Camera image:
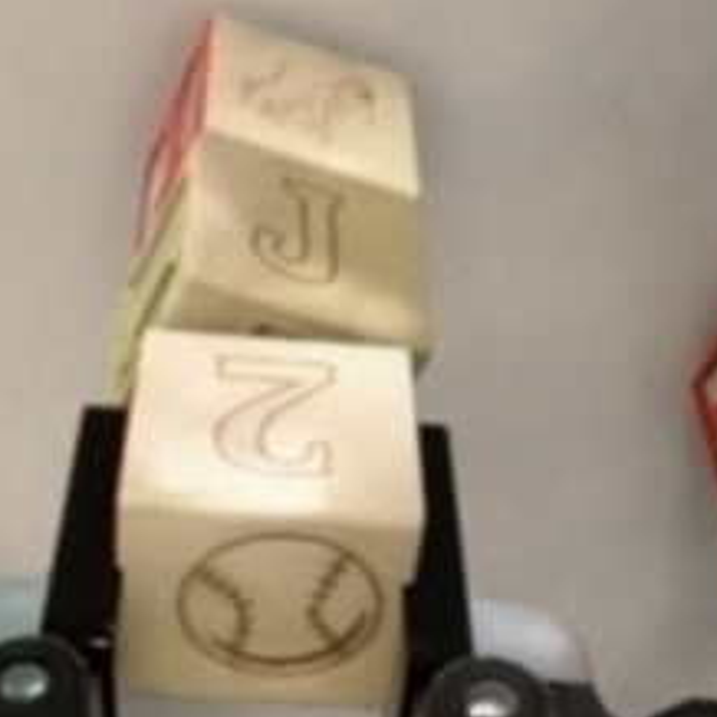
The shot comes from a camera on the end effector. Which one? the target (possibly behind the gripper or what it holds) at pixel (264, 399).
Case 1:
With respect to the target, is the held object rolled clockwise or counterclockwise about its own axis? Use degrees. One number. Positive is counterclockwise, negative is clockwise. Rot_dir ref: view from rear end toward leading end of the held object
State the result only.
18
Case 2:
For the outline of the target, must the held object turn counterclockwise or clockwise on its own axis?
Clockwise
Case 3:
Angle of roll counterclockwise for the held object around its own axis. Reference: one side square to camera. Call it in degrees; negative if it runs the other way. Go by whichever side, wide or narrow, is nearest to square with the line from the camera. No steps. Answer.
-3
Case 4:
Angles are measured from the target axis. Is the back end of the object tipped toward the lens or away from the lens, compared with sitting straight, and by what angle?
Toward the lens, 6°
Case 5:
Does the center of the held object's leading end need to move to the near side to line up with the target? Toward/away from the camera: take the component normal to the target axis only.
Yes
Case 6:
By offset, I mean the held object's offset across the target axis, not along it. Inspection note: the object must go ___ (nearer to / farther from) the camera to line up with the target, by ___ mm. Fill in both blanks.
Nearer to, 2 mm
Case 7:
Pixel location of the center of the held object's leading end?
(267, 435)
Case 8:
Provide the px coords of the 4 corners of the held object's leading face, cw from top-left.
(143, 322), (410, 342), (380, 536), (134, 518)
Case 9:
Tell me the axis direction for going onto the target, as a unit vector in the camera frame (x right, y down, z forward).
[0.00, -0.47, 0.88]
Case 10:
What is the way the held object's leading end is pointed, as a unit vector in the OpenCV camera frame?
[0.01, -0.37, 0.93]
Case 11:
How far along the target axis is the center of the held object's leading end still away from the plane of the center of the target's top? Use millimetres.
4 mm
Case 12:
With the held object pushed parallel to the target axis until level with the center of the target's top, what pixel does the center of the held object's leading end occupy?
(267, 413)
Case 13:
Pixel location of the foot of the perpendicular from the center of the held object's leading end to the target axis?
(264, 422)
